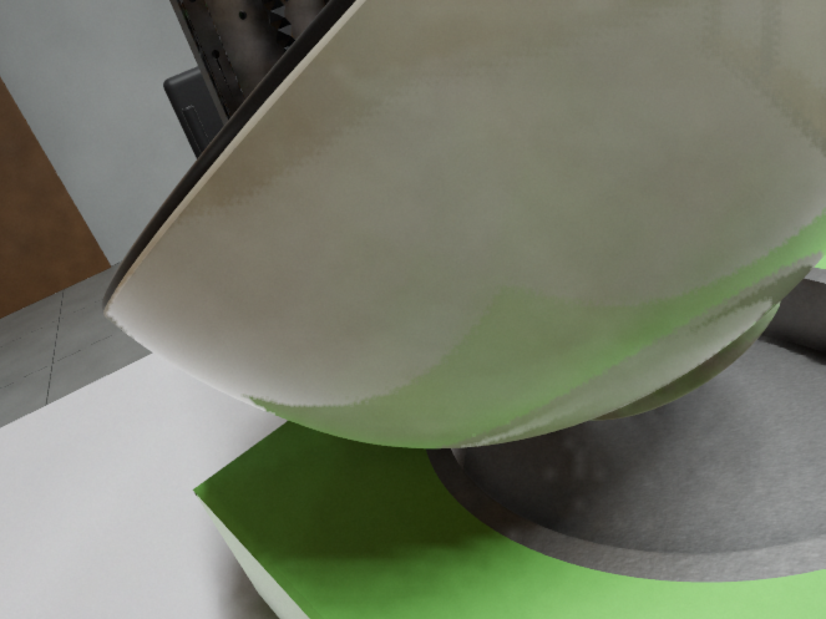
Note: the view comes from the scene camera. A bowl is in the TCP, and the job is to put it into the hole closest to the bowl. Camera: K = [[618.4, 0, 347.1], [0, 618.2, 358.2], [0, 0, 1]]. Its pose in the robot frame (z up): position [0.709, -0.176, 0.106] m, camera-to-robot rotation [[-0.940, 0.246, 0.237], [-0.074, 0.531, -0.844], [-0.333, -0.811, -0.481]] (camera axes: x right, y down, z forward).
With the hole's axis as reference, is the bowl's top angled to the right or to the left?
left
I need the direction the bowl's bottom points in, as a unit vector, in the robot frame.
[-0.42, 0.10, -0.90]
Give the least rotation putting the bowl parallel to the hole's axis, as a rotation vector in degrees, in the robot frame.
[-6, -25, 0]
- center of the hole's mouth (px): (656, 376)
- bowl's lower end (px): (651, 329)
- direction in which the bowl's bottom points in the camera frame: [0.69, 0.68, 0.25]
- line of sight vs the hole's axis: 53°
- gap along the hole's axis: 9.7 mm
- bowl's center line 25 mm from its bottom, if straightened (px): (635, 186)
